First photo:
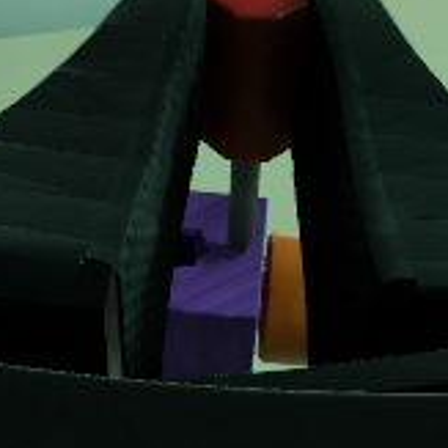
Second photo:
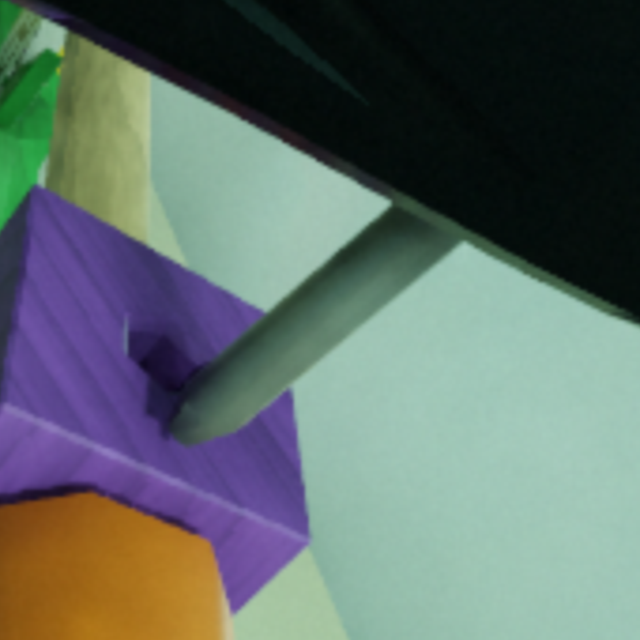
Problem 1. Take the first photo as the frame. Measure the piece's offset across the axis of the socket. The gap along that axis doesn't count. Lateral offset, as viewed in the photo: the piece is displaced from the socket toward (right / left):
Right

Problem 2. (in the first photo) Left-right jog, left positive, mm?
8.5 mm

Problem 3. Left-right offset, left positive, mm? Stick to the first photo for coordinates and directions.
-8.5 mm

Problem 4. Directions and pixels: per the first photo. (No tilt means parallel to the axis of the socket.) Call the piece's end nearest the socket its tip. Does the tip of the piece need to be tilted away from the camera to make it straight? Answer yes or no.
yes
